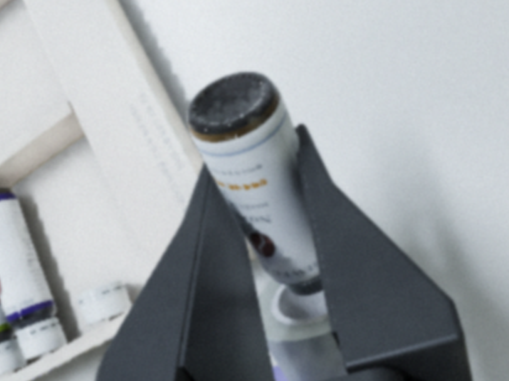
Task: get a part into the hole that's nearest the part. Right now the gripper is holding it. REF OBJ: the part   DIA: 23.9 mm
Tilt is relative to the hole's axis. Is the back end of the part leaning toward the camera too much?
Yes
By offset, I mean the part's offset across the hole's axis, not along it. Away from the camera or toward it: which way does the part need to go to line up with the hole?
away
